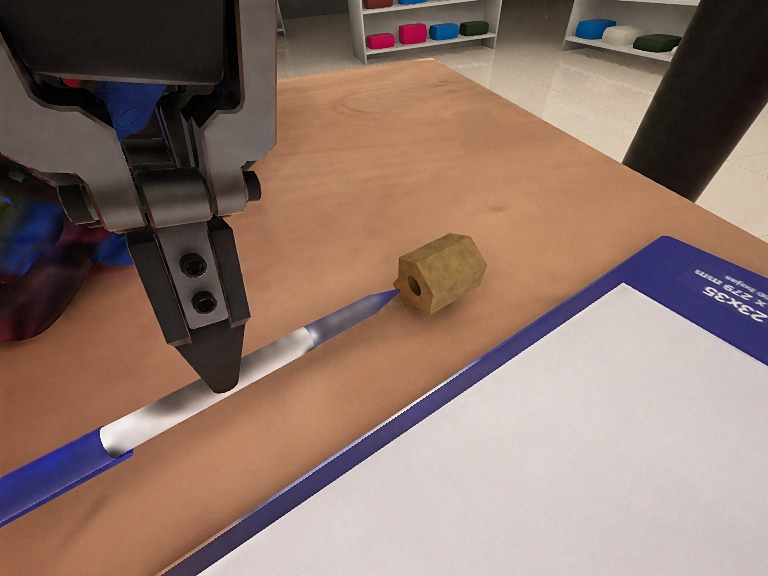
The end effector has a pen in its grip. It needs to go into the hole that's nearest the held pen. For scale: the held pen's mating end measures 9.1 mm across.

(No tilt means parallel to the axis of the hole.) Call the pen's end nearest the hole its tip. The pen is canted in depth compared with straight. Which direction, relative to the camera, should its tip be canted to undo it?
Toward the camera

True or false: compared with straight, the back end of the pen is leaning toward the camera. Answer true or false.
true

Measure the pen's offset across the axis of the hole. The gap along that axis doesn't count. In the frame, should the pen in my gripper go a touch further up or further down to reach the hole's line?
down

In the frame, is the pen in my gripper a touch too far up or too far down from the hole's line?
up

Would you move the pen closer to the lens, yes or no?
Yes

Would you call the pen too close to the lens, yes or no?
No
